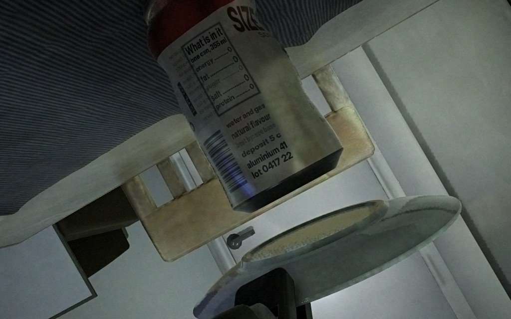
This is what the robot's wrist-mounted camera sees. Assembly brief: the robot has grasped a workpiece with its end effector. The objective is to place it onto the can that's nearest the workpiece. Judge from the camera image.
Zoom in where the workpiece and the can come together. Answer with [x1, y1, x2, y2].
[170, 79, 410, 319]
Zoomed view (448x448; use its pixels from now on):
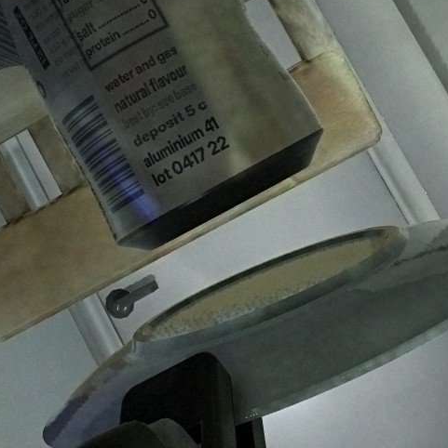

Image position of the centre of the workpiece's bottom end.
[263, 280]

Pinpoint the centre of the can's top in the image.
[225, 210]

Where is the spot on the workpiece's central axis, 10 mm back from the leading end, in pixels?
[277, 314]

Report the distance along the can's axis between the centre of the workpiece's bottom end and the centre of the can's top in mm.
21.7 mm

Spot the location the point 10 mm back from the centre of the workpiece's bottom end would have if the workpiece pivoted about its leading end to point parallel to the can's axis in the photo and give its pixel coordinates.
[281, 313]

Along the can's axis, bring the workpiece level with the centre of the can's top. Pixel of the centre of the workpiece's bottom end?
[225, 210]

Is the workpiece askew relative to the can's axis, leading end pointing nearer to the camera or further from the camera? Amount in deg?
2 deg nearer

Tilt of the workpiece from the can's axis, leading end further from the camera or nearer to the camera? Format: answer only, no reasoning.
Nearer

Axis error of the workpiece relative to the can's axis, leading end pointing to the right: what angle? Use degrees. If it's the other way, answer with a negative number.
5

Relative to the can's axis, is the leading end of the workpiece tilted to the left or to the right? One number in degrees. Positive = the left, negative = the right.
-5
